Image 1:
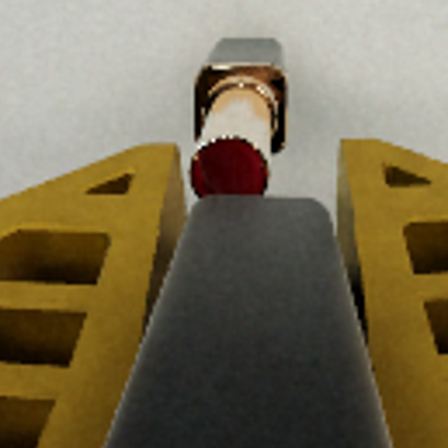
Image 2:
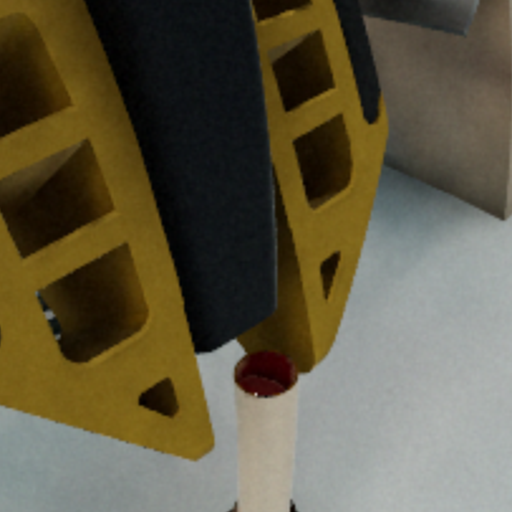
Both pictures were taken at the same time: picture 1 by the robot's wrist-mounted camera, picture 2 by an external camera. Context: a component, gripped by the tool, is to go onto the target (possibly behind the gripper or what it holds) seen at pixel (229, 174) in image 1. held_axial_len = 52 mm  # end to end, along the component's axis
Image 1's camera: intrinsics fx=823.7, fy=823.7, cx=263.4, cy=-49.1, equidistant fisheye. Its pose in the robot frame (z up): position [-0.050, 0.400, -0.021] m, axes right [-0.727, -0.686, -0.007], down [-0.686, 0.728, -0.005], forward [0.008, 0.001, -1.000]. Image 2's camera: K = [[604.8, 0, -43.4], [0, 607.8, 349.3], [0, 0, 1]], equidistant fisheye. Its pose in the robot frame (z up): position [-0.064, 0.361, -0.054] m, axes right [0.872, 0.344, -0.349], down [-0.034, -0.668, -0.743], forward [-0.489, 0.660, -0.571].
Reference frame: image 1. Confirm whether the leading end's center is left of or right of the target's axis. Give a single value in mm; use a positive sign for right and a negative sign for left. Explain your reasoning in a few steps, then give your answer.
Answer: Leading end at (258, 263), target at (229, 174)
Gap along the axis ≈ 9.7 mm
Pushed straight on, it lands at (259, 233)
Its miss has a component of 36.2 px right
Scale that way ≈ 8.81 px/mm
Offset = 36.2 / 8.81 = 4.1 mm
=> +4.1
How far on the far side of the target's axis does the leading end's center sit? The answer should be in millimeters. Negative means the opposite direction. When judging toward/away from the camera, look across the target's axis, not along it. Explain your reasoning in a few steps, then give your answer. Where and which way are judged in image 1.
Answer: Image 1: leading end at (258, 263), target at (229, 174)
Image 2: leading end at (207, 303), target at (266, 372)
Let g be the gap along the axis, d the offset away from image 1's camera, and s the offset to the right in image 1
s ≈ 4.1 mm
In image 1 it looks 8.7 mm out along the axis: 0.27 g + 0.96 d - 0.08 s = 8.7
In image 2 it looks 8.9 mm out along the axis: 0.72 g + 0.55 d - 0.42 s = 8.9
Solving: g = 9.6 mm, d = 6.7 mm
=> +6.7
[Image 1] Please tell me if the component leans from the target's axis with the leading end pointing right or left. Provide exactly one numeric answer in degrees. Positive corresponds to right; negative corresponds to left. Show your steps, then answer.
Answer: Leading end at (258, 263)
30 mm back along its center line: (252, 400)
If it were straight, that would be at (253, 414)
The difference has a component of 2.1 px left
At about 14.5 px/mm, that's 2.1 / 14.5 = 0.1 mm
Its back end leans asin(0.1 / 30) = 0° that way
=> 0
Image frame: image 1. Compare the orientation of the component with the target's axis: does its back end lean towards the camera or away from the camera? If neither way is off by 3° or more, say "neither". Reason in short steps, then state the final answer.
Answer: If it were straight, the component would be seen about 21° from end-on
It's seen about 19° from end-on
Its back end leans 21 - 19 = 2° towards the camera, so its leading end points away from the camera
=> neither
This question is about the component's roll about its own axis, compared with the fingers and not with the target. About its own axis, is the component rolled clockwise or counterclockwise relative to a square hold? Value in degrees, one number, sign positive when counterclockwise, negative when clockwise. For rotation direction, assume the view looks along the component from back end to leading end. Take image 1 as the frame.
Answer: -3
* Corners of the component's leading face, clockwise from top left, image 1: (188, 192), (333, 197), (326, 329), (186, 324)
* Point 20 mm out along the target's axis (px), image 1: (218, 232)
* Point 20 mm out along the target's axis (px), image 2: (258, 242)
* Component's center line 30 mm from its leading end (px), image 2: (173, 76)
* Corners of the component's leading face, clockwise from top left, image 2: (130, 303), (213, 256), (287, 304), (198, 361)
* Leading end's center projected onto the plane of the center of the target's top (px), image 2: (214, 359)
